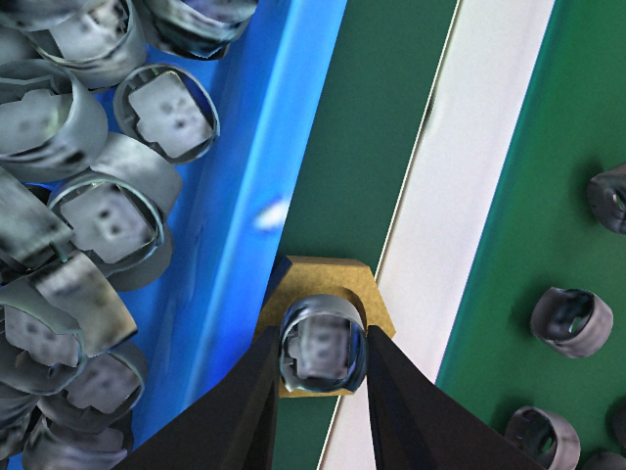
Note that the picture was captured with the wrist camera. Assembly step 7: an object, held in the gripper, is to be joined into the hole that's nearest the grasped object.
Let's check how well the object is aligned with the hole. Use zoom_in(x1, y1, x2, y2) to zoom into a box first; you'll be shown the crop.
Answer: zoom_in(210, 210, 390, 390)
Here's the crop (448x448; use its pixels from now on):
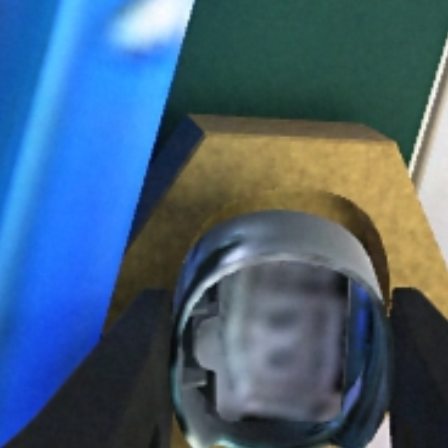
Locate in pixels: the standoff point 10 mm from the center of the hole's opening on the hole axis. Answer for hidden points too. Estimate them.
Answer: (307, 335)
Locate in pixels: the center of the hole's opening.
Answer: (285, 305)
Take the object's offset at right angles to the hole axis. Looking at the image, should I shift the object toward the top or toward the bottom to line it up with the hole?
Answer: Shift it toward the bottom of the image.
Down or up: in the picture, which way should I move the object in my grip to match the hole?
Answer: down
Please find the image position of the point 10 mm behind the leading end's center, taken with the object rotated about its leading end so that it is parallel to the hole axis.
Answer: (299, 350)
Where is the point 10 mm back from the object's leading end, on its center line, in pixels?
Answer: (280, 358)
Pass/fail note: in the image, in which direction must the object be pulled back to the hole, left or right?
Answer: Right
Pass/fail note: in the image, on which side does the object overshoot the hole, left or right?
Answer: Left
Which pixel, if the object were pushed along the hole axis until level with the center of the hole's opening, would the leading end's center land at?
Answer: (252, 283)
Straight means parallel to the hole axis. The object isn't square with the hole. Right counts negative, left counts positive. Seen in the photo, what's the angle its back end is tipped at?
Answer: 12.0°
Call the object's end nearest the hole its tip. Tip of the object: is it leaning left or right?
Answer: Right.
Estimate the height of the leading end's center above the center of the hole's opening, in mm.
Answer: 12
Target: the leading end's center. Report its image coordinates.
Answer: (275, 316)
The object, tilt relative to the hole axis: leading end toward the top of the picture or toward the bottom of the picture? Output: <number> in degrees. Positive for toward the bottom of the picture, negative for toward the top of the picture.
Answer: -5.1
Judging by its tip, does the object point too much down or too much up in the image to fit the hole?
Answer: up
